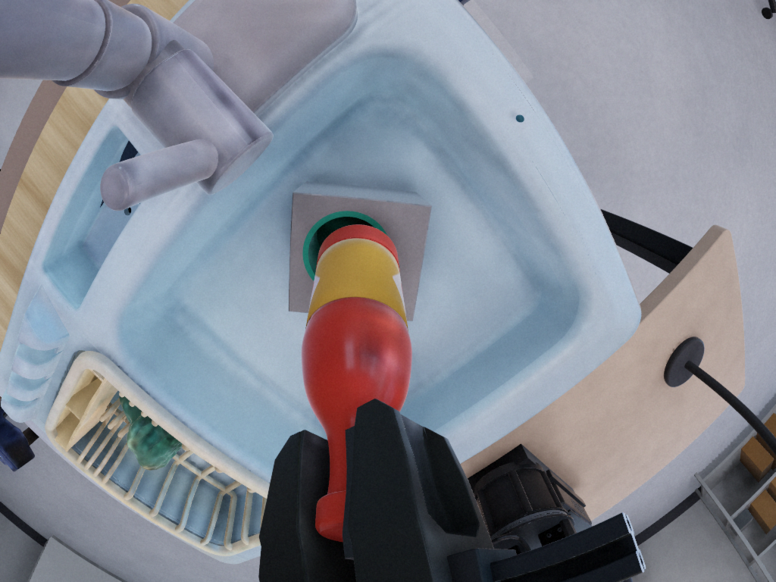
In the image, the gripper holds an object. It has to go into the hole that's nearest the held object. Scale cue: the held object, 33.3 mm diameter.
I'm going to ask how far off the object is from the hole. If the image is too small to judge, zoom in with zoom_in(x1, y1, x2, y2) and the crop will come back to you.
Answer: zoom_in(160, 130, 500, 470)
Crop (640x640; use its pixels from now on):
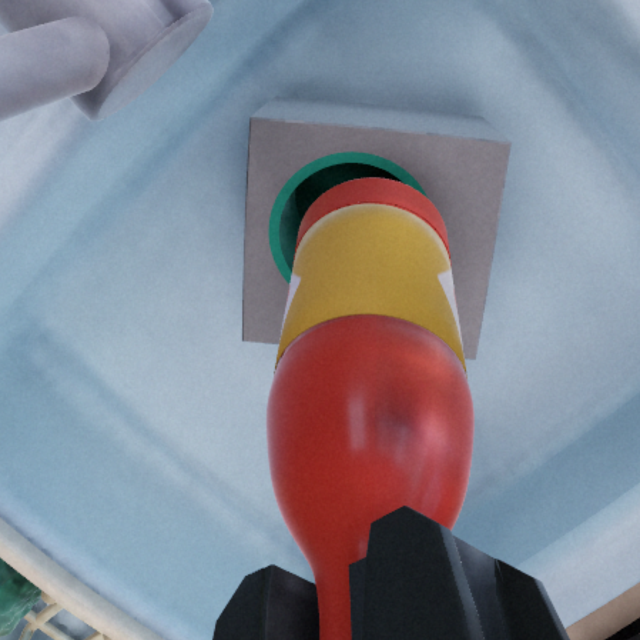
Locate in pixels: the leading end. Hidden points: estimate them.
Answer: [372, 241]
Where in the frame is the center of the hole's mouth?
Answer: [352, 235]
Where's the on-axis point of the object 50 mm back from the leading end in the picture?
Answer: [370, 401]
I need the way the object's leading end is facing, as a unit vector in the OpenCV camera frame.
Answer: [-0.06, -0.60, 0.80]
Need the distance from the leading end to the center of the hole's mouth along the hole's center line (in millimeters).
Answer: 5.5 mm
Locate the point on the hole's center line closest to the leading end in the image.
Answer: [351, 242]
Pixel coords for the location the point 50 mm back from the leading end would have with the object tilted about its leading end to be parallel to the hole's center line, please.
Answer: [374, 343]
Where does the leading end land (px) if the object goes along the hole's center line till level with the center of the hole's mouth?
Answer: [372, 234]
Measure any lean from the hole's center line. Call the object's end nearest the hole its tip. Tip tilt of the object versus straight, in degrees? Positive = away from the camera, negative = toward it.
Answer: -13.2°
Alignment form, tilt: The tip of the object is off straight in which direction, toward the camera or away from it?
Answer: The tip is off straight by 13.2° toward the camera.
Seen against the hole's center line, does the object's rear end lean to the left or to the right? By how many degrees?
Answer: left, 0.3 degrees
